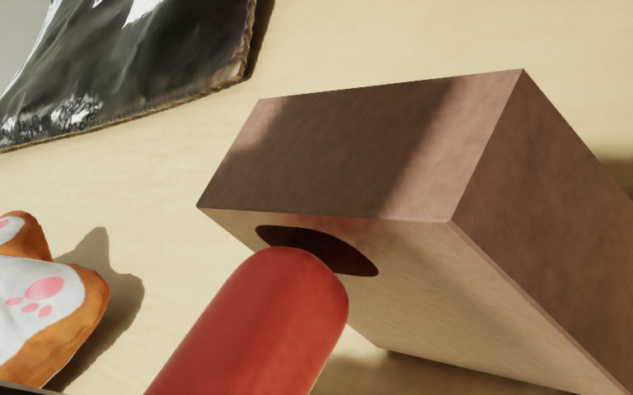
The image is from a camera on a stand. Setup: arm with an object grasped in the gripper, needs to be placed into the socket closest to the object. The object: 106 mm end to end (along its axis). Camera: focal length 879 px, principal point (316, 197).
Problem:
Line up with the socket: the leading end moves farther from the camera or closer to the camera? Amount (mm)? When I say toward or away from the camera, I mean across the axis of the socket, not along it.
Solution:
Farther, 2 mm
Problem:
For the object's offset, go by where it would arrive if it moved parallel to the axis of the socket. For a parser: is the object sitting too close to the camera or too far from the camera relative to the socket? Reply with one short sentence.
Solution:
It is too close to the camera.
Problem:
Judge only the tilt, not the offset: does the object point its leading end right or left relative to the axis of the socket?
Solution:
Right
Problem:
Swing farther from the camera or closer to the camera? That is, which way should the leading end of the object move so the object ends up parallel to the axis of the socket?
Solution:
Closer
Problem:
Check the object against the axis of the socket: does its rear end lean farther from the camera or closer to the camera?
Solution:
Closer
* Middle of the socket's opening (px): (314, 250)
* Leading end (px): (312, 260)
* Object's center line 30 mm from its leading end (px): (242, 368)
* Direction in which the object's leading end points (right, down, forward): [0.52, -0.77, 0.36]
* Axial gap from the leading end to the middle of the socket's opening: 3 mm
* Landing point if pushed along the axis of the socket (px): (317, 249)
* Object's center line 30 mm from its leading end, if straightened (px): (251, 374)
